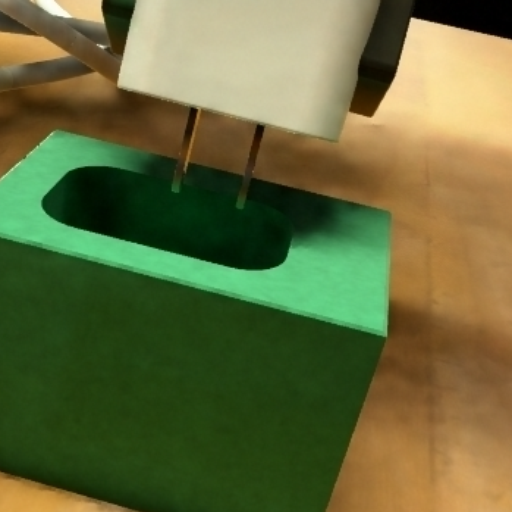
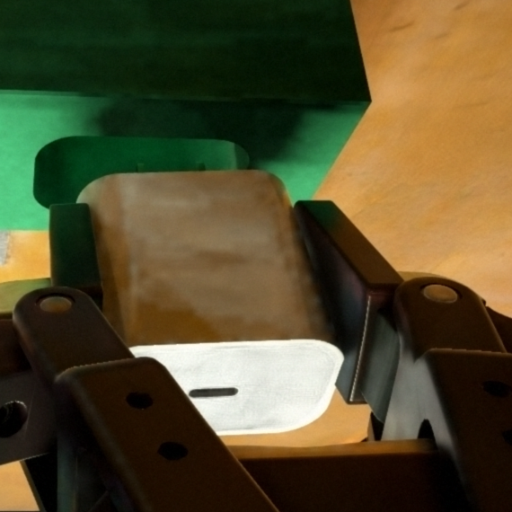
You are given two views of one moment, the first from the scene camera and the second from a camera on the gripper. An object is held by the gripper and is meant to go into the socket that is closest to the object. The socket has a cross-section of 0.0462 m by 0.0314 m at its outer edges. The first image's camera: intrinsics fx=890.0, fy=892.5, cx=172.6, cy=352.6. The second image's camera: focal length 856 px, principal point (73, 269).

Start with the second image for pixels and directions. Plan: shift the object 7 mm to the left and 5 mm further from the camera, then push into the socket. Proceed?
No. Swing the object's rear end 4.2° to the left and 16.2° further from the camera, pivoting on its leading end. Twist it 3.0° clockwise, as seen from its rear end. Then make that move, and slide it straight in.
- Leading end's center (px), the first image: (207, 199)
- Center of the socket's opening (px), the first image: (171, 213)
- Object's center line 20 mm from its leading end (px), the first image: (234, 94)
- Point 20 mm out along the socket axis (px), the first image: (189, 110)
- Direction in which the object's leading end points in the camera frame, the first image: [-0.24, 0.93, 0.28]
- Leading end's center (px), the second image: (168, 169)
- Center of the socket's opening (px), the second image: (138, 179)
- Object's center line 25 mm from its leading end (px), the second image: (185, 253)
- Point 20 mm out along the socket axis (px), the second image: (143, 259)
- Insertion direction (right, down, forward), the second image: [-0.02, -0.89, 0.45]
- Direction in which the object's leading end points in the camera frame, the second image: [-0.06, -0.73, 0.68]
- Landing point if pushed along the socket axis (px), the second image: (167, 163)
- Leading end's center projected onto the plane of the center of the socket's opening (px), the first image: (205, 208)
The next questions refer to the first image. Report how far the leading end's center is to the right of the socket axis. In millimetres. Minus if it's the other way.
6
